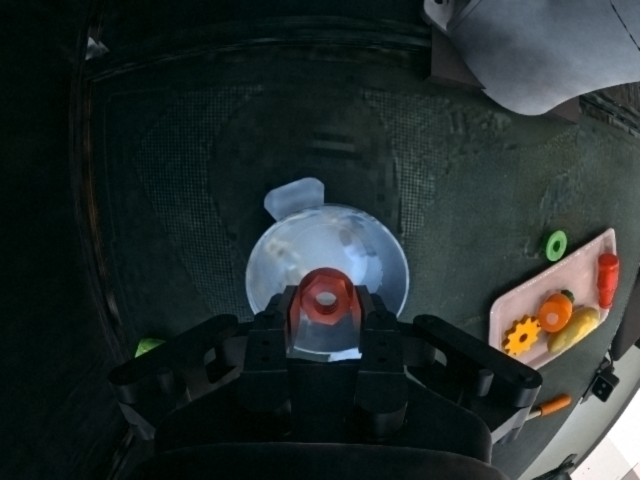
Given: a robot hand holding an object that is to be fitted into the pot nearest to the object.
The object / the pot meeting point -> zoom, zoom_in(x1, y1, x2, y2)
zoom_in(170, 70, 490, 390)
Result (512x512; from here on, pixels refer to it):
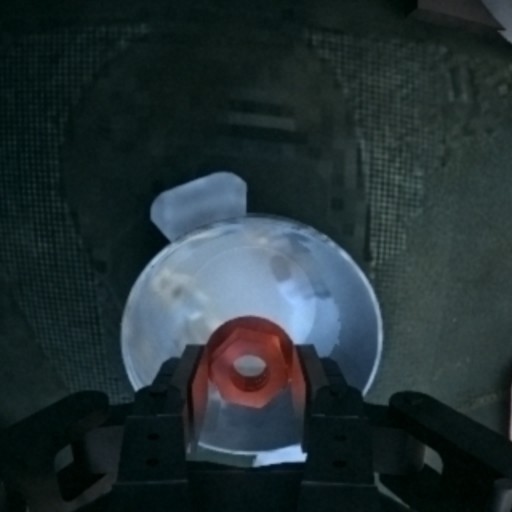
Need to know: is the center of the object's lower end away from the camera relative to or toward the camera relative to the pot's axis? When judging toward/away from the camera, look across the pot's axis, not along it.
Toward
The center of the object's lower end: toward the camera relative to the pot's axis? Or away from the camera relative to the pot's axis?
Toward
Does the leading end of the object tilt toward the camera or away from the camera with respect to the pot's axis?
Away
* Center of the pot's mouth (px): (252, 351)
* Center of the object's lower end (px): (249, 359)
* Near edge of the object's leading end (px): (248, 315)
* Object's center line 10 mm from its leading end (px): (249, 370)
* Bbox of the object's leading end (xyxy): [203, 315, 295, 400]
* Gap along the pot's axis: 31 mm
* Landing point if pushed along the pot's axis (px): (249, 325)
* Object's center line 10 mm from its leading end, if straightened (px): (250, 373)
